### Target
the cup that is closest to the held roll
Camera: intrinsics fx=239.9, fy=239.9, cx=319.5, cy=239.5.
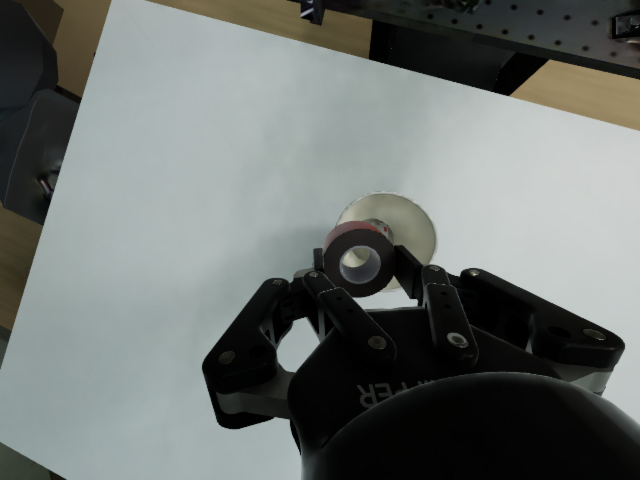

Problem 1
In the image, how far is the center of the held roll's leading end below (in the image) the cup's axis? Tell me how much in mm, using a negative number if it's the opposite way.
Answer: 9.2
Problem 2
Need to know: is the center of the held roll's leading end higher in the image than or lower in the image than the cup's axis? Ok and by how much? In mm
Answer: Lower, 9.2 mm
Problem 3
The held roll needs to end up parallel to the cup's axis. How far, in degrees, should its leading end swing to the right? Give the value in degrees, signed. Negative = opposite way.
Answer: 9
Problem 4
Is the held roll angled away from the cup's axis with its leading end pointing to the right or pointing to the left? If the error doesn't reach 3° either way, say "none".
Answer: Left
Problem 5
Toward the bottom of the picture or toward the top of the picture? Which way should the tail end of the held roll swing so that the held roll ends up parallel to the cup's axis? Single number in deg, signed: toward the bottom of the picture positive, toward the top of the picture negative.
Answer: -17
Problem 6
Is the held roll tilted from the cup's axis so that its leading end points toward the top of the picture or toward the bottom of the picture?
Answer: Up
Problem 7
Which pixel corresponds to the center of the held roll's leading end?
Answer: (354, 252)
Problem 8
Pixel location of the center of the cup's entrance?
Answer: (384, 241)
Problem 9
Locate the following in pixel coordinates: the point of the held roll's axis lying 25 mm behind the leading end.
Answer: (360, 265)
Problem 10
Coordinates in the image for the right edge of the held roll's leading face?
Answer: (387, 251)
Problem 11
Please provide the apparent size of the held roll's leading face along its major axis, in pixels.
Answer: 66 px
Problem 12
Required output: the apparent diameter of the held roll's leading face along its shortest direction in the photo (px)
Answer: 61 px
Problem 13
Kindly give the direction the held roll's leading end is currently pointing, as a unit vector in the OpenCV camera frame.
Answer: [-0.03, -0.30, 0.95]
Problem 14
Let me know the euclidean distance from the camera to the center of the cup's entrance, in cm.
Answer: 21.5 cm
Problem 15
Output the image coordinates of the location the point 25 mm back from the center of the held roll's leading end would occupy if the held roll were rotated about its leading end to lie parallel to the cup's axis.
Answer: (354, 254)
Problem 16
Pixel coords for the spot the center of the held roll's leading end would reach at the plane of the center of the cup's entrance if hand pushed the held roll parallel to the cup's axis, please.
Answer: (353, 251)
